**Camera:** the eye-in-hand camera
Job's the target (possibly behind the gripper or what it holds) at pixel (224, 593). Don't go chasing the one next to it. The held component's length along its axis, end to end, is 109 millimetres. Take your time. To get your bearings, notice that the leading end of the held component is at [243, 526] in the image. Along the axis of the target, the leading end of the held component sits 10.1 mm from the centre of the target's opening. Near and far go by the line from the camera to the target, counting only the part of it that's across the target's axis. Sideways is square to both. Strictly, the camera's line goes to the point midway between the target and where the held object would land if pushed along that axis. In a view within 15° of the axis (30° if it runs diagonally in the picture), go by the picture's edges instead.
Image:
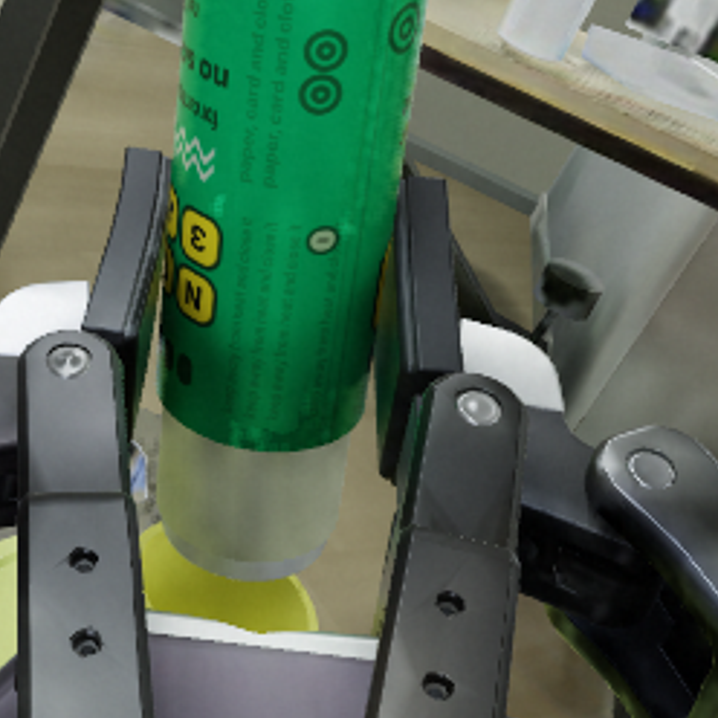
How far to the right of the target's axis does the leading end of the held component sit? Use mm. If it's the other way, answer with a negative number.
-2.4
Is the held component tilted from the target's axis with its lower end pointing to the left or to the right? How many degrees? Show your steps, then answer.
Lower end at [243, 526]
50 mm back along its center line: [278, 231]
If it were straight, that would be at [394, 259]
The difference has a component of 114.1 px to the left
At about 7.54 px/mm, that's 114.1 / 7.54 = 15.1 mm
Its back end leans asin(15.1 / 50) = 18° that way, so its lower end points to the right
So: Right, 18°
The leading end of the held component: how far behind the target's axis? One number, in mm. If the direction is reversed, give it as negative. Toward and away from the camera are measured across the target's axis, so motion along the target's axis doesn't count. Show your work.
Lower end at [243, 526], target at [224, 593]
Gap along the axis ≈ 10.1 mm
Pushed straight in, it lands at [217, 574]
Its miss has a component of 12.8 px away from the viewer
Scale that way ≈ 4.2 px/mm
Offset = 12.8 / 4.2 = 3.0 mm
So: +3.0
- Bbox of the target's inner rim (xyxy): [139, 526, 309, 668]
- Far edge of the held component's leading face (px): [268, 479]
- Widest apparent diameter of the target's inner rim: 186 px
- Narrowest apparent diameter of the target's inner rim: 115 px
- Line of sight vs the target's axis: 51°
